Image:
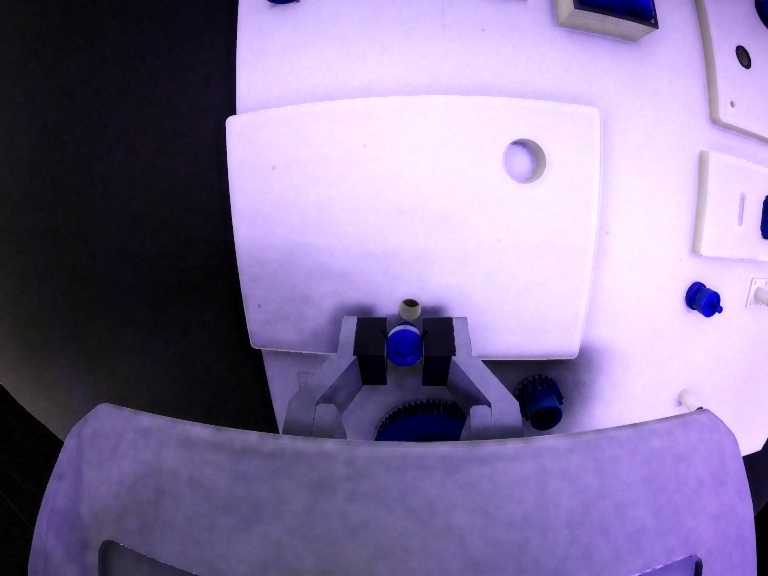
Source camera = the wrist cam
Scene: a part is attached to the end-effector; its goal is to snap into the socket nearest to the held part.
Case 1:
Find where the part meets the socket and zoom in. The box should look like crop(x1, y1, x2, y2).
crop(350, 250, 480, 380)
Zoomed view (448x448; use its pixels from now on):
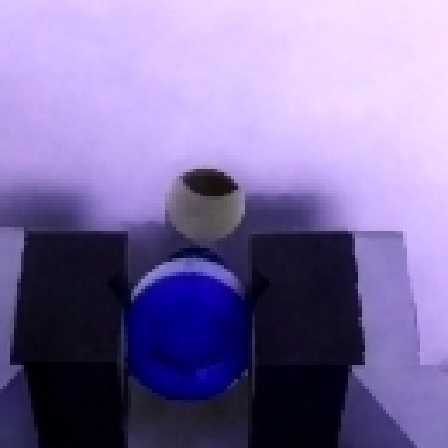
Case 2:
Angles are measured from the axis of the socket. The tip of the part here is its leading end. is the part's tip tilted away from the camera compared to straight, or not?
yes
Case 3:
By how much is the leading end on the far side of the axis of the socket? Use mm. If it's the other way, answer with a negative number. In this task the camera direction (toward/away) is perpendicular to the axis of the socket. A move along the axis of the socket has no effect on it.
8.8
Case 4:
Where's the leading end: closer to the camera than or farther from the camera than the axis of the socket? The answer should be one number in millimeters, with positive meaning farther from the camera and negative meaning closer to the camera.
8.8
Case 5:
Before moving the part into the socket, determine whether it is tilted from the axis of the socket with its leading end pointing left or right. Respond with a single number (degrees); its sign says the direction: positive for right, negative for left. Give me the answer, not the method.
-1
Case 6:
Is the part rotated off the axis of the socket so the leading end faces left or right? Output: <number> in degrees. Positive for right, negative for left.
-1
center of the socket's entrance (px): [205, 205]
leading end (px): [195, 280]
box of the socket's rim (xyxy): [166, 169, 243, 240]
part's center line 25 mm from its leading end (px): [190, 328]
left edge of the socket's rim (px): [166, 198]
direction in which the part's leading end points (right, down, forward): [0.08, -0.07, 0.99]
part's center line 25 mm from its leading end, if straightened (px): [176, 388]
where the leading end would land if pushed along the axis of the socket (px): [197, 273]
